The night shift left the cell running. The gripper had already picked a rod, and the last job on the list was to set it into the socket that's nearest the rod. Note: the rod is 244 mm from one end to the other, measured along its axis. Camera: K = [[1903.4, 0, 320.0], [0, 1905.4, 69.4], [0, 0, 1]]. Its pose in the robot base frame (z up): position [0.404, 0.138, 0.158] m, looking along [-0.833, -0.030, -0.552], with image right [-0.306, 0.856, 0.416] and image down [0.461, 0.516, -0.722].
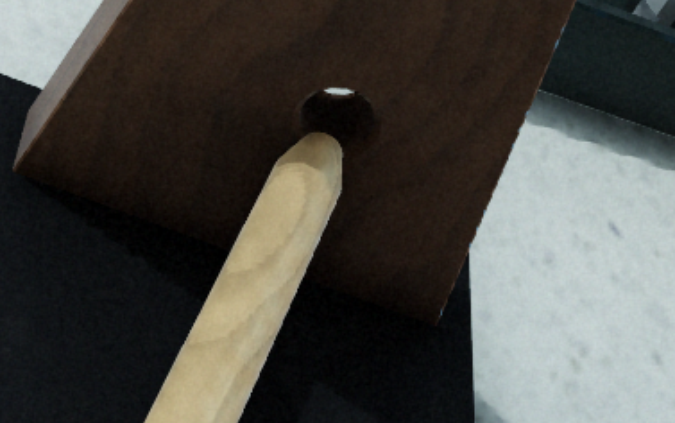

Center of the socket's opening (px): [337, 122]
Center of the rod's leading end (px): [321, 150]
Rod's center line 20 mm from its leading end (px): [271, 255]
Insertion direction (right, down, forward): [0.04, -0.59, 0.80]
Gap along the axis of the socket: 2.0 mm
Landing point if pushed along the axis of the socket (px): [321, 139]
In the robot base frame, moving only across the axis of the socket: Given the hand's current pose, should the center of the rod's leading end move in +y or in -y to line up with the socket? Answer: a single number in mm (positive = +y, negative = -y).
+0.5
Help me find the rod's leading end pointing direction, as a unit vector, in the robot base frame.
[-1.00, -0.07, 0.04]
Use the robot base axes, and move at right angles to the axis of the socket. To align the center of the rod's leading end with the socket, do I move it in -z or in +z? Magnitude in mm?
3.0 mm +z
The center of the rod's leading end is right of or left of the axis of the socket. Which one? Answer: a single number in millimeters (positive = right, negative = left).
-1.6
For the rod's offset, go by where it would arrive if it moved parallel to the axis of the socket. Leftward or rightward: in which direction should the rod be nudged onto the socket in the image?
Rightward
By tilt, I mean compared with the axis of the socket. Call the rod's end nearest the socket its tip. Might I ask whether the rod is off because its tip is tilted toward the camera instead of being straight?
No
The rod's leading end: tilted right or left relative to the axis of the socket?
Right
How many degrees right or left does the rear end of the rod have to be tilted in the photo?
13° right.
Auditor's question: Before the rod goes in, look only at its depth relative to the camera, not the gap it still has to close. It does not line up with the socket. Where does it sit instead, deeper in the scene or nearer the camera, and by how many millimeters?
Deeper in the scene, 2.6 mm
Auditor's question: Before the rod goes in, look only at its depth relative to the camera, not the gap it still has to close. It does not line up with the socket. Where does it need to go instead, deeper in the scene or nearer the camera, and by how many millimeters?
Nearer the camera, 2.6 mm
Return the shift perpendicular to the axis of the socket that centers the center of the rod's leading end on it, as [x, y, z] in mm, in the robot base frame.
[-0.2, 0.5, 3.0]
